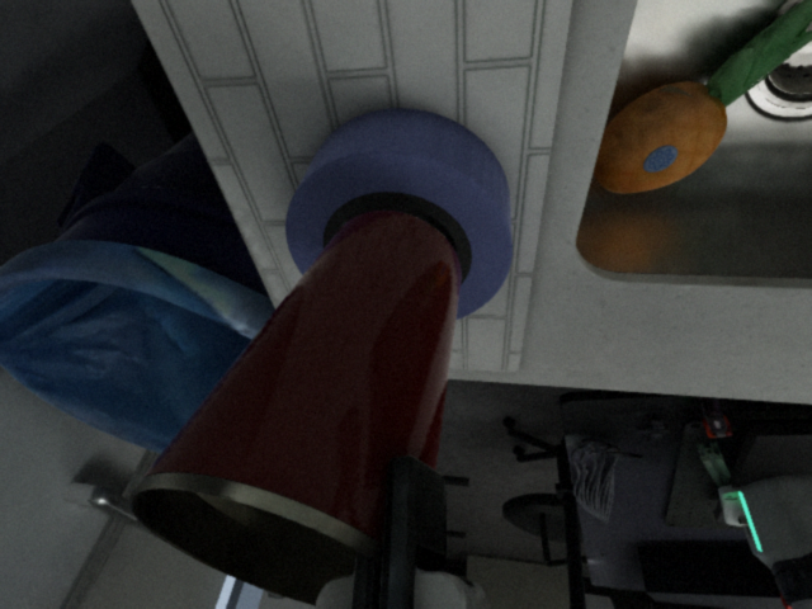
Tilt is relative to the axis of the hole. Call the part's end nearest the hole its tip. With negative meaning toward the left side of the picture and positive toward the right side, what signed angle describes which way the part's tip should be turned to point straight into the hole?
-7°
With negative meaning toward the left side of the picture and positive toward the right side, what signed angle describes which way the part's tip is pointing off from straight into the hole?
+7°
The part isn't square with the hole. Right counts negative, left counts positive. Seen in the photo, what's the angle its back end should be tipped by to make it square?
-7°
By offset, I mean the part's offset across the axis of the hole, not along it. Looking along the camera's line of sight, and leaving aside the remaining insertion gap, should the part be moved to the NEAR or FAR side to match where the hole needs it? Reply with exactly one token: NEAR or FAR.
FAR
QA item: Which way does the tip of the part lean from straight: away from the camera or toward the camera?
The tip leans 4° away from the camera.
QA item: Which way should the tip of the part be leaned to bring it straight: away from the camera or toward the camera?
The tip should be leaned 4° toward the camera.
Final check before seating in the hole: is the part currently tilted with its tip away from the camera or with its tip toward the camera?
It is tilted with its tip 4° away from the camera.
